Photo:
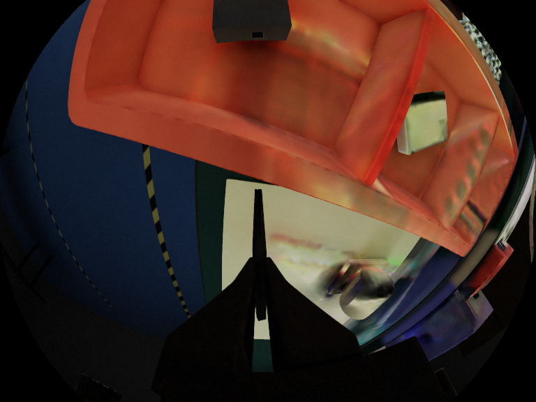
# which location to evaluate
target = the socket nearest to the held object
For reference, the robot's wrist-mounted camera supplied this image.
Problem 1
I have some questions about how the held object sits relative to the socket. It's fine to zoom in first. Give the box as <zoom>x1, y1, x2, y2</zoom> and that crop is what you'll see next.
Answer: <zoom>110, 0, 400, 290</zoom>
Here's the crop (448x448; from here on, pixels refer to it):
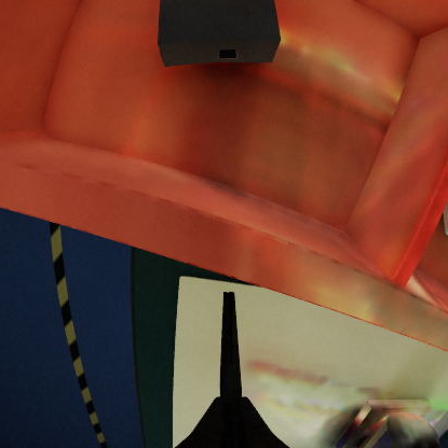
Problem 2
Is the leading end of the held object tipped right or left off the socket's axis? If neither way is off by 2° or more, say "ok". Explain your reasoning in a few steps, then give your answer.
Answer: Leading end at (228, 291)
50 mm back along its center line: (231, 416)
If it were straight, that would be at (238, 407)
The difference has a component of 7.6 px left
At about 2.41 px/mm, that's 7.6 / 2.41 = 3.2 mm
Its rear end leans asin(3.2 / 50) = 4° that way, so its leading end points right
Final answer: right
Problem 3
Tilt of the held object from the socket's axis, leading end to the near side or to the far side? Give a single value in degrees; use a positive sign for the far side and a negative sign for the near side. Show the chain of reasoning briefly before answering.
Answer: If it were straight, the held object would be seen about 102° from end-on
It's seen about 94° from end-on
Its rear end leans 102 - 94 = 8° to the near side, so its leading end points to the far side
Final answer: 8
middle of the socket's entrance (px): (228, 54)
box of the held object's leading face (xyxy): [223, 291, 234, 292]
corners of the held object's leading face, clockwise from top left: (223, 291), (230, 291), (234, 292), (226, 292)
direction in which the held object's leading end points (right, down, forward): [-0.01, -0.99, -0.13]
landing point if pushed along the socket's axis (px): (213, 54)
